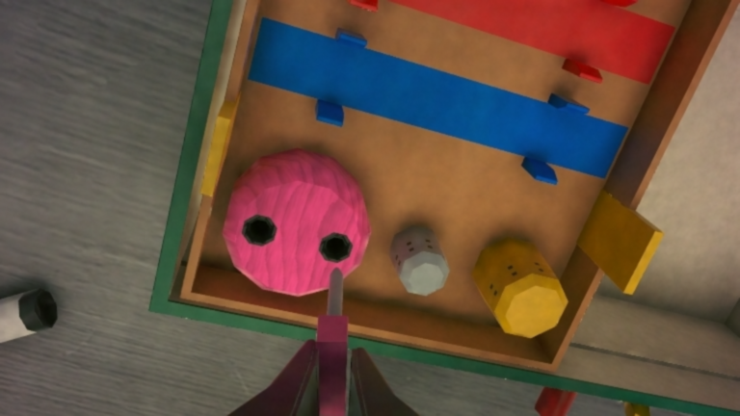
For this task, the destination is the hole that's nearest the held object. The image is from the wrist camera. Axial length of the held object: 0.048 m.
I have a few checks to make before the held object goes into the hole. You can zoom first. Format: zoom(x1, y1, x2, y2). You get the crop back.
zoom(270, 200, 420, 350)
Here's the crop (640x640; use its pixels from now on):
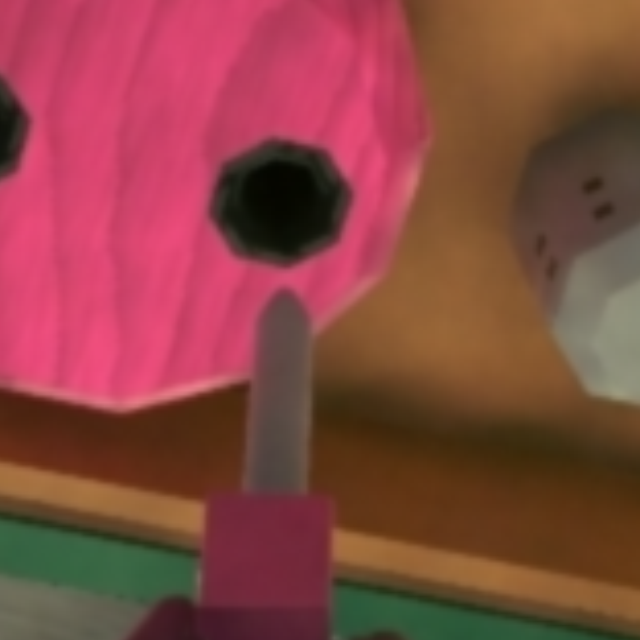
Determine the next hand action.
Swing the held object's tail end 6° right and 2° closer to the camera, pivoting on its leading end. Shift the held object 2 mm closer to the camera. Then slide it straight in.
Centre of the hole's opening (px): [281, 203]
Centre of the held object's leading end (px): [285, 295]
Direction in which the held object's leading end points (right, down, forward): [-0.02, -0.44, 0.90]
